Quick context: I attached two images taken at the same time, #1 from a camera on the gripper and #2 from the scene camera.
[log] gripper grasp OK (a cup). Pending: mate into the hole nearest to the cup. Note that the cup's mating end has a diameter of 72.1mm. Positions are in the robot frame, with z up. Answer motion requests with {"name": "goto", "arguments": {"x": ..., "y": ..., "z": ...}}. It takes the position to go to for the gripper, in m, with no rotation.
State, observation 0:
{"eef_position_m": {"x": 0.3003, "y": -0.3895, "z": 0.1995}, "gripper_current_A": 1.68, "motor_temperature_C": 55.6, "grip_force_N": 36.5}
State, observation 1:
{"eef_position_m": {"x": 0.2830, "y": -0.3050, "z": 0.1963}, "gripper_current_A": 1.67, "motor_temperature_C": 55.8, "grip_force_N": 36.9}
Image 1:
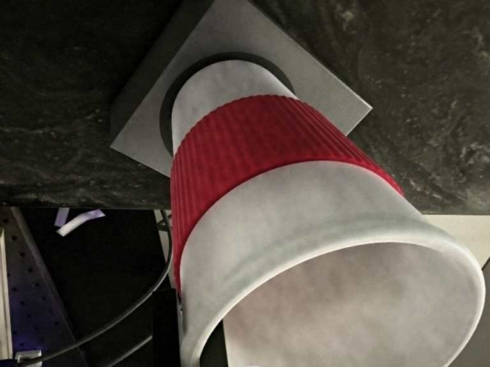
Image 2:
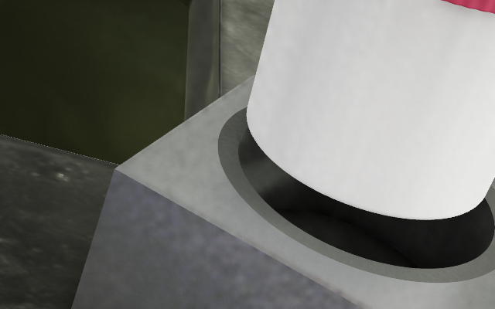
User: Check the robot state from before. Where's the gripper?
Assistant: {"x": 0.2830, "y": -0.3050, "z": 0.1963}

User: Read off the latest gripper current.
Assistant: 1.67 A

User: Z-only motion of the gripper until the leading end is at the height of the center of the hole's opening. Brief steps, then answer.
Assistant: Now at {"x": 0.2830, "y": -0.3050, "z": 0.1963}
Move by {"x": 0.0000, "y": 0.0000, "z": -0.0068}
x: 0.2830 + 0.0000 = 0.2830
y: -0.3050 + 0.0000 = -0.3050
z: 0.1963 - 0.0068 = 0.1895
Final answer: {"name": "goto", "arguments": {"x": 0.2830, "y": -0.3050, "z": 0.1895}}

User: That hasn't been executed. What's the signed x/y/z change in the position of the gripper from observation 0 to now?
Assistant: {"x": -0.0173, "y": 0.0845, "z": -0.0032}
